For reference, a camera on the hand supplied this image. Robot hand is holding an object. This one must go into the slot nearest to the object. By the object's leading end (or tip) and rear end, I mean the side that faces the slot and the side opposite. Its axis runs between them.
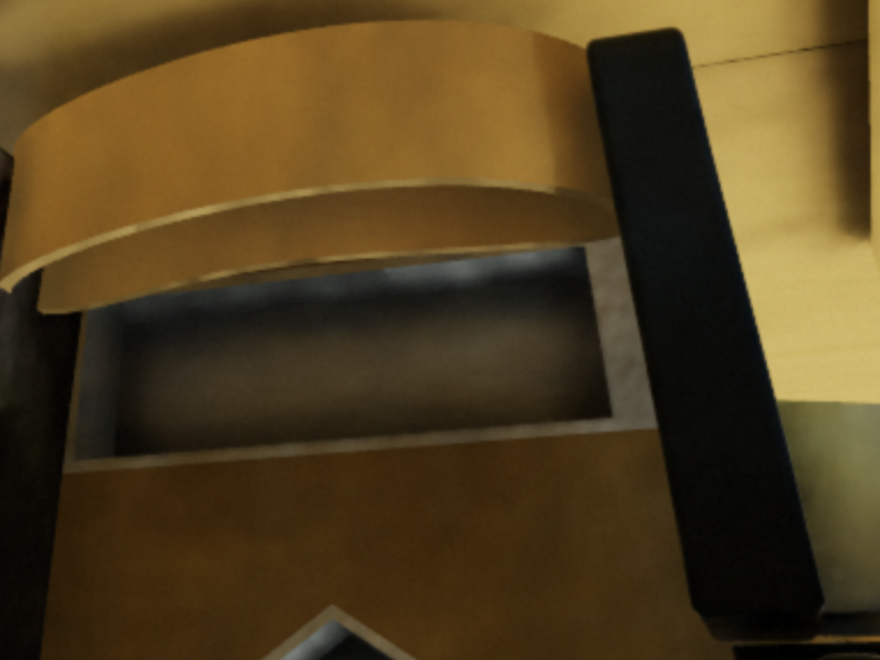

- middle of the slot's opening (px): (326,354)
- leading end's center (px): (316,205)
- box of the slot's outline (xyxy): [72, 246, 613, 460]
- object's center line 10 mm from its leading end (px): (279,163)
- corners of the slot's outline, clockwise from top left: (88,302), (584,246), (613,417), (72,460)
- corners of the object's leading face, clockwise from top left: (52,180), (603,89), (635,236), (37,317)
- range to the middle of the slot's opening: 13.9 cm
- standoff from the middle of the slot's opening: 33.2 mm
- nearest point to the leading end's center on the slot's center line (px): (218,259)
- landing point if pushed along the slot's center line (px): (404,310)
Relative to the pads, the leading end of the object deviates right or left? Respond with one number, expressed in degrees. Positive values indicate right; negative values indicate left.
0
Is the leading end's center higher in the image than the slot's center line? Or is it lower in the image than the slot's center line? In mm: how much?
3.8 mm higher
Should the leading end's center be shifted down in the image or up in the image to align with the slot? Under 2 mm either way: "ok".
down
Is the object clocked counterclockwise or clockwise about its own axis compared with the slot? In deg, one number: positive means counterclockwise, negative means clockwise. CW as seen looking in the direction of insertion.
1
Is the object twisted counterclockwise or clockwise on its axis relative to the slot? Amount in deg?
1 degree counterclockwise
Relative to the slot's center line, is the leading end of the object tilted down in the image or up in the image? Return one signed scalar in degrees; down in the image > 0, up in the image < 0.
0
